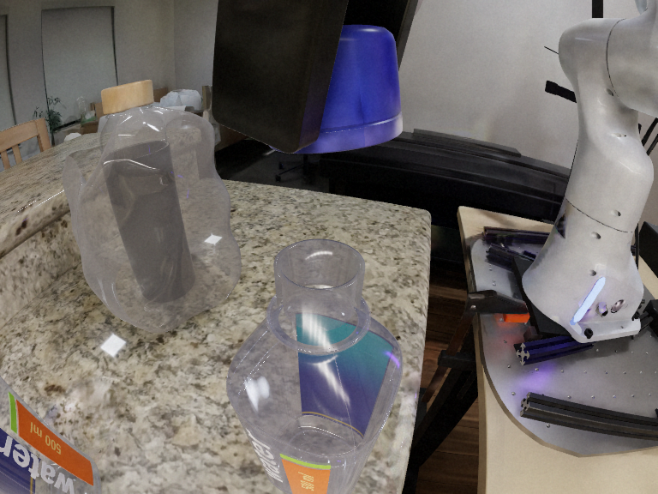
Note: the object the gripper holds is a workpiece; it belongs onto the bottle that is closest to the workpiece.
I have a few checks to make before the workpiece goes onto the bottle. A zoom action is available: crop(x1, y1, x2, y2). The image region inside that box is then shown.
crop(140, 0, 460, 320)
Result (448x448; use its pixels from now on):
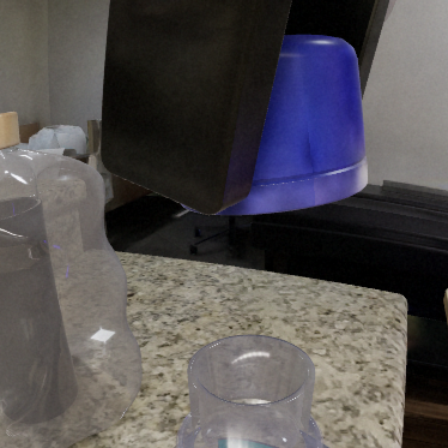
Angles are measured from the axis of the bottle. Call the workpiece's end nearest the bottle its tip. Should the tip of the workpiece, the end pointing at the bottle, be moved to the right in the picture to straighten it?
No
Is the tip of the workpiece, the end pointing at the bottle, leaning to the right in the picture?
Yes
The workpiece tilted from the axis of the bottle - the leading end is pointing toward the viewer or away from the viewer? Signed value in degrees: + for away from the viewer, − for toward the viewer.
2
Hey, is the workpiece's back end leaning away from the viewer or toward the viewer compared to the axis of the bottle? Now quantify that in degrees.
toward, 2 degrees
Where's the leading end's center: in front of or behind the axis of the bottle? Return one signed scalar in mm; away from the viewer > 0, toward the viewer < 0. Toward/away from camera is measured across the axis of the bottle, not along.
1.9
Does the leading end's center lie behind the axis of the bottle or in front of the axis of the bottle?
behind
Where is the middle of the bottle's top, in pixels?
(251, 367)
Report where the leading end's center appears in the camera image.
(273, 186)
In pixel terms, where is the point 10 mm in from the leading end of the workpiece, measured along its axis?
(265, 126)
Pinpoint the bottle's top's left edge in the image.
(187, 365)
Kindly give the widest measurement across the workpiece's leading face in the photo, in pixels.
188 px
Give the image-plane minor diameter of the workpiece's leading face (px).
45 px
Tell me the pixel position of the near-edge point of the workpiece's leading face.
(274, 213)
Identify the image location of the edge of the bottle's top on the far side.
(253, 334)
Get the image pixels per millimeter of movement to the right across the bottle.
5.1
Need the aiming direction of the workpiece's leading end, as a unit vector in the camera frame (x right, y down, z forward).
[0.12, 0.81, 0.57]
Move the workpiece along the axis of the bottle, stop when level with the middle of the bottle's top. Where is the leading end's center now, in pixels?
(265, 362)
